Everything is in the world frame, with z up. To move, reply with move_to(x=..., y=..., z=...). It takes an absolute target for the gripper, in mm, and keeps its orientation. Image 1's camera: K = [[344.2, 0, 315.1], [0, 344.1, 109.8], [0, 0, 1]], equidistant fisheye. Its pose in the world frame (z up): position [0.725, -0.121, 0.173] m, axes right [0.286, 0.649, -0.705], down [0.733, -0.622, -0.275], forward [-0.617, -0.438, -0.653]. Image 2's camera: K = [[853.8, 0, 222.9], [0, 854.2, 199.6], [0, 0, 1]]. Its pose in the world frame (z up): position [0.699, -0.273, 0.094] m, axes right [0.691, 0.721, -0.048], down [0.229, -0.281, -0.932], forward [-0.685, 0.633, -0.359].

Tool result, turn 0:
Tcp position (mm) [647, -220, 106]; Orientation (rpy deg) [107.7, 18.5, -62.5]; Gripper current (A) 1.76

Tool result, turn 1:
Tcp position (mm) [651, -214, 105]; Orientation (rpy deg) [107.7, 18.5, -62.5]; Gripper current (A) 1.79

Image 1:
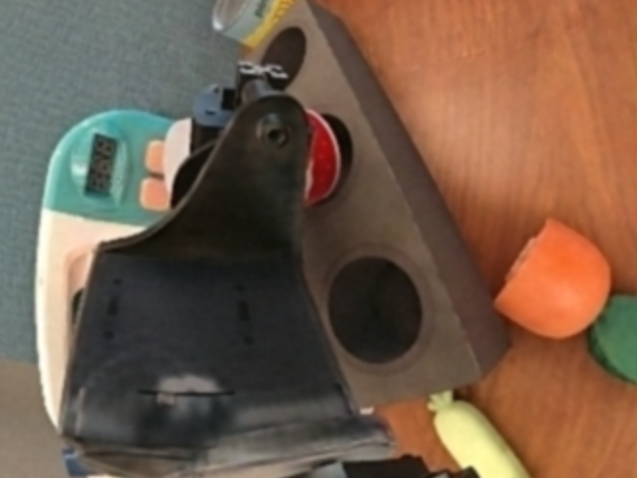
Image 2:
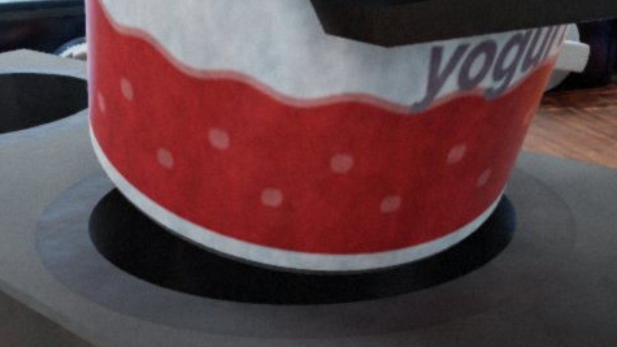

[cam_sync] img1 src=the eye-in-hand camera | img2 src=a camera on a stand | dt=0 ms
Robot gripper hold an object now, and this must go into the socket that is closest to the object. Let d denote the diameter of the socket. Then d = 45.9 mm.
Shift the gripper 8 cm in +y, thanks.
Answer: move_to(x=651, y=-134, z=105)
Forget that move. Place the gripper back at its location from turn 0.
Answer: move_to(x=647, y=-220, z=106)
